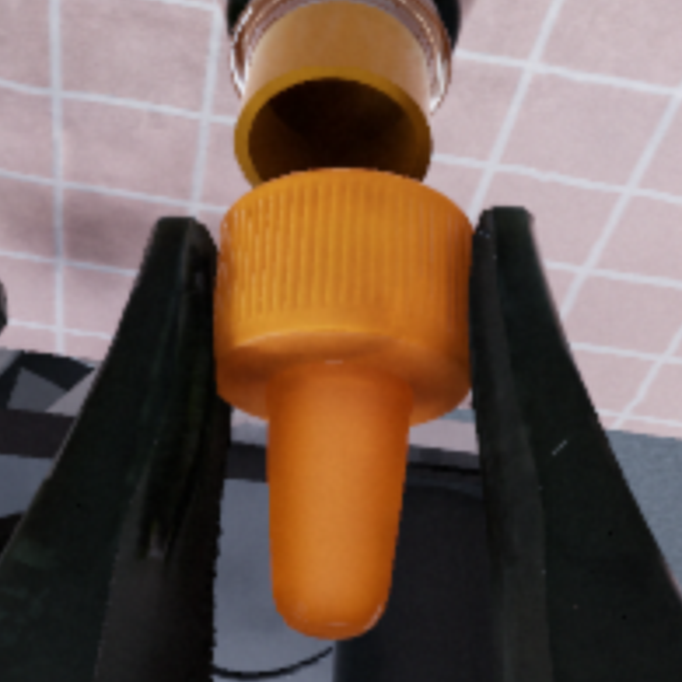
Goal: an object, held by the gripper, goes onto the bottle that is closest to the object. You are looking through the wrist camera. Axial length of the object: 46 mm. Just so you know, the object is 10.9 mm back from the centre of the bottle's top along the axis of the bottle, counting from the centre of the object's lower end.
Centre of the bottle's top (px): (332, 149)
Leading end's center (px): (346, 241)
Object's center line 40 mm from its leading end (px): (335, 576)
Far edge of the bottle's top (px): (328, 223)
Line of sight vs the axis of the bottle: 39°
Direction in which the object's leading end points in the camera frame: [0.04, -0.86, 0.51]
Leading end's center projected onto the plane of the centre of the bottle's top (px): (349, 183)
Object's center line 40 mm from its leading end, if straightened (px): (332, 538)
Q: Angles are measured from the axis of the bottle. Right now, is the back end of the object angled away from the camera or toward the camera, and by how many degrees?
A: Away from the camera, 14 degrees
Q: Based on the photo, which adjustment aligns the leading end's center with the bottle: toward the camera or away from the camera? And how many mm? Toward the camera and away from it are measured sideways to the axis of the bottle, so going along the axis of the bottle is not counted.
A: Toward, 5.4 mm
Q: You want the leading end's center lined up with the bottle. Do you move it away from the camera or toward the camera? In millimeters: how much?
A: Toward, 5.4 mm
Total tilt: 14°
